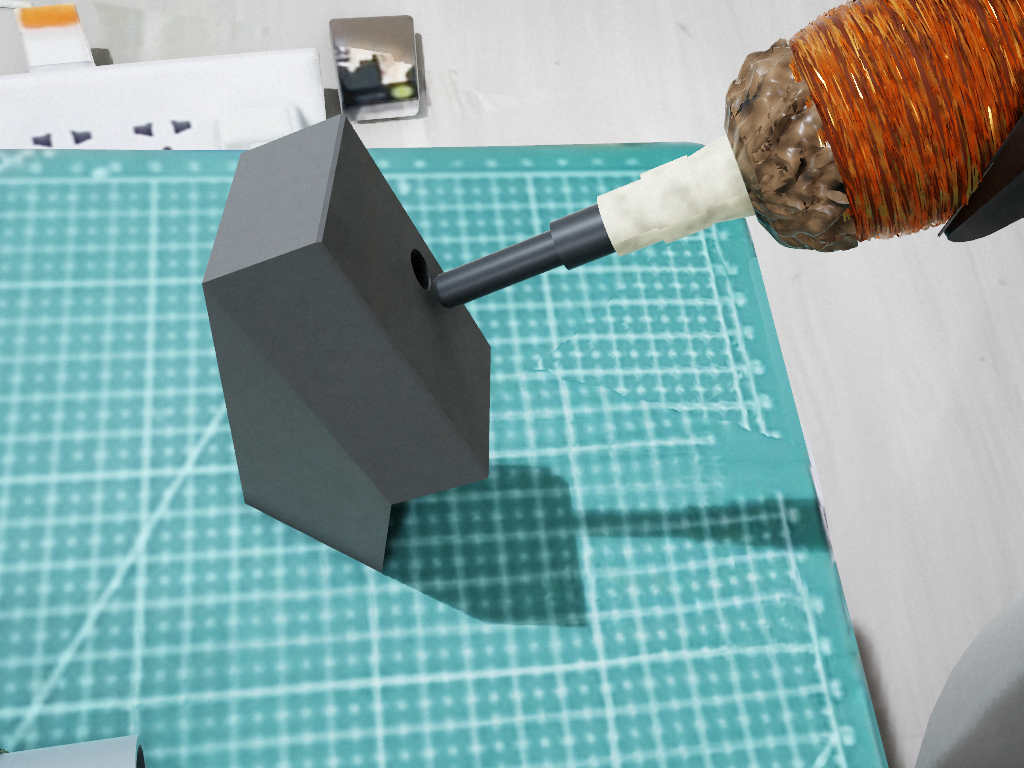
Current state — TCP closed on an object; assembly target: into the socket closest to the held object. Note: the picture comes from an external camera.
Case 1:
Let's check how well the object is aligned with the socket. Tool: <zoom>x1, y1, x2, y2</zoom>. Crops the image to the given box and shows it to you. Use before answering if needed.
<zoom>380, 220, 610, 450</zoom>
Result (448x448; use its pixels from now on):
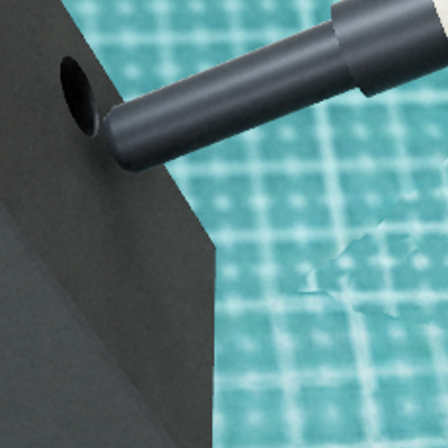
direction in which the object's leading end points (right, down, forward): [-0.91, 0.33, 0.26]
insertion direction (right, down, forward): [-0.92, 0.27, 0.29]
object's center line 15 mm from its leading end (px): (267,84)

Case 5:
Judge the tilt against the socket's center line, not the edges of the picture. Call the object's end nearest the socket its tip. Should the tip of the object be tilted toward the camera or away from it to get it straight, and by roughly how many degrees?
Away from the camera, 2°

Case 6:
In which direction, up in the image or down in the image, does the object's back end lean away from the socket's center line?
up
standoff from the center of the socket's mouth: 1.7 mm
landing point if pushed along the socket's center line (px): (99,149)
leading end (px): (116,143)
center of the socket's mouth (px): (79,96)
